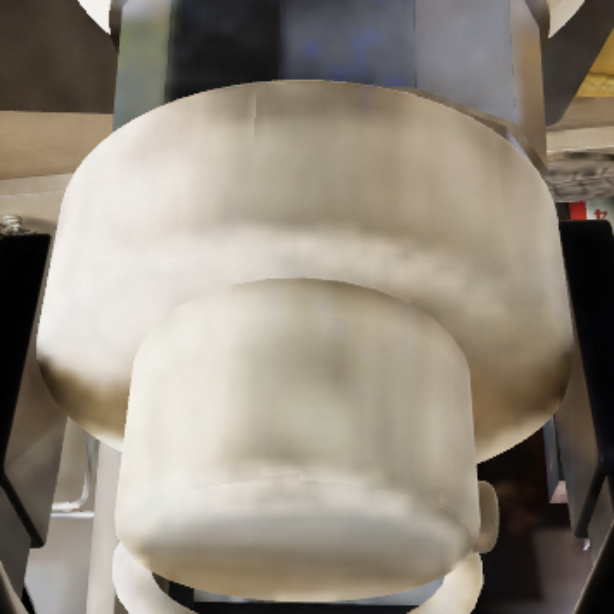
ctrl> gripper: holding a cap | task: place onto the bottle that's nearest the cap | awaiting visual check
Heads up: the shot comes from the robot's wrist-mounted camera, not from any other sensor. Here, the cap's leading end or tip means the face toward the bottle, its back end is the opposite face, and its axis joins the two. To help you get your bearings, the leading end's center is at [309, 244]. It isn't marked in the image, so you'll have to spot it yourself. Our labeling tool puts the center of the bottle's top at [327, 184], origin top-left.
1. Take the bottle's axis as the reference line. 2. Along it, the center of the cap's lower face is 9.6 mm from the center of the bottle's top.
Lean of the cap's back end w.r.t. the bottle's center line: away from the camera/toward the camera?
Toward
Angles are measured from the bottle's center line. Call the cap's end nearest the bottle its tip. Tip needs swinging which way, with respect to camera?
Toward the camera.
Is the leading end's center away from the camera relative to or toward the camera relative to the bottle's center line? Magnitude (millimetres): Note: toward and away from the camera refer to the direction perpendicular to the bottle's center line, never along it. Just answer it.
0 mm
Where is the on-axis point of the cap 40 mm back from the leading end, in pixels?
[303, 511]
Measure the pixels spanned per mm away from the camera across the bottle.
2.7
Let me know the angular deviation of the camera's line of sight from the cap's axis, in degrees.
56°
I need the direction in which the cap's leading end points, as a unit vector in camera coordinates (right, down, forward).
[0.01, -0.83, 0.56]
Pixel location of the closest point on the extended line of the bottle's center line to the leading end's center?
[326, 245]
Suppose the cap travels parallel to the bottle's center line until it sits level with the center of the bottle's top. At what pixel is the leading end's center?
[310, 182]
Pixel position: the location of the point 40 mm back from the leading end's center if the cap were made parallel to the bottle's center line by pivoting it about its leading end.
[304, 529]
